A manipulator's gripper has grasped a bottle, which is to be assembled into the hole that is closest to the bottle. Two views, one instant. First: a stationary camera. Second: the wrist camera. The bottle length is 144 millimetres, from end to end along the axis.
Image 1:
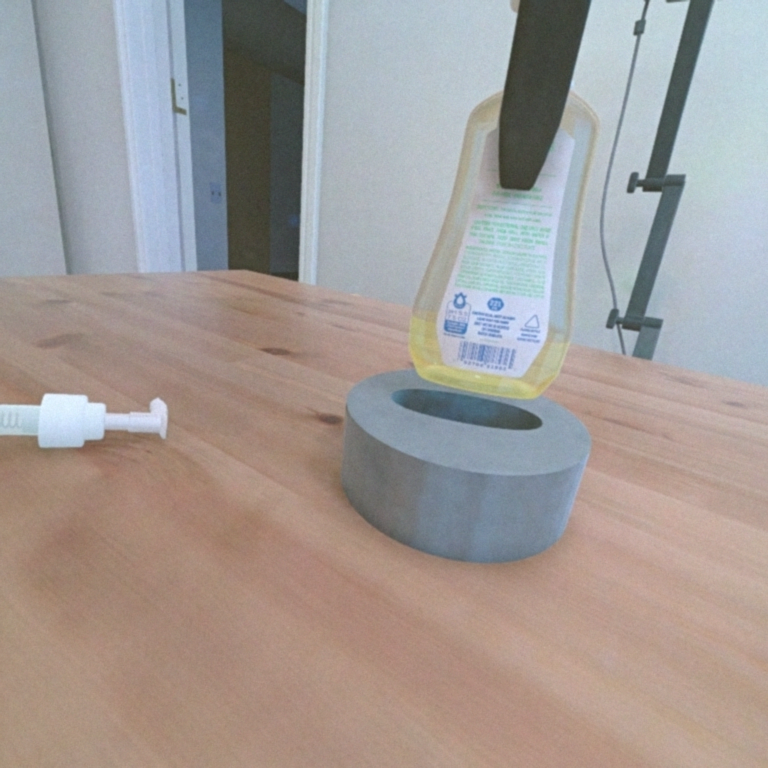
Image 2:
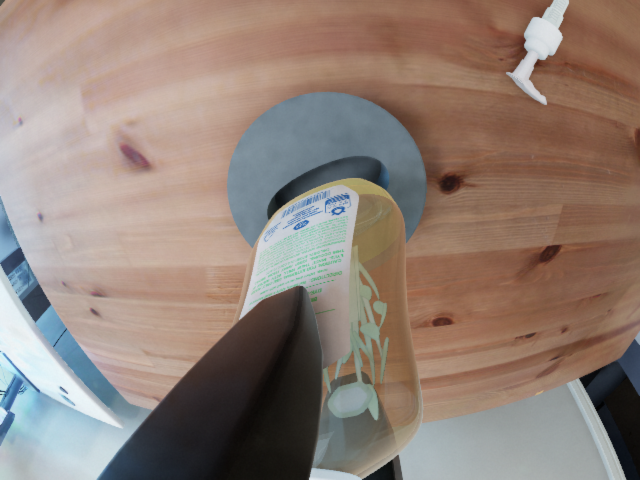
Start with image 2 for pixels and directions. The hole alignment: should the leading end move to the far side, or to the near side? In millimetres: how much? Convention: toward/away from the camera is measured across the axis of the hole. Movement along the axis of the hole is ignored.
near side, 7 mm
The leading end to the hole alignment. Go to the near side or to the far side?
near side
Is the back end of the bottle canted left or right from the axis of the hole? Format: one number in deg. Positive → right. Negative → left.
-1
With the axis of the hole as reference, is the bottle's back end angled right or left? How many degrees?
left, 1 deg
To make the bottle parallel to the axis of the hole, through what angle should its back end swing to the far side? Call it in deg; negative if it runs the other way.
-1
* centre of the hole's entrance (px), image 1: [464, 407]
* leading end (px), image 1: [476, 381]
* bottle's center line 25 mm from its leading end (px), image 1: [486, 334]
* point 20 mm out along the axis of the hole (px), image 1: [471, 371]
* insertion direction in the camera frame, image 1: [-0.11, 0.93, 0.35]
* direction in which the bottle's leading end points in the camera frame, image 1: [-0.12, 0.93, 0.35]
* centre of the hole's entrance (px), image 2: [326, 197]
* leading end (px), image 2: [324, 217]
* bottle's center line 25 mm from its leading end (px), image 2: [323, 239]
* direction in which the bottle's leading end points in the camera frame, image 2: [0.04, -0.50, 0.86]
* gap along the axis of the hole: 14 mm
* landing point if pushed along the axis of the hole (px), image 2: [325, 207]
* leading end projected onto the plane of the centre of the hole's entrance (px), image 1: [471, 405]
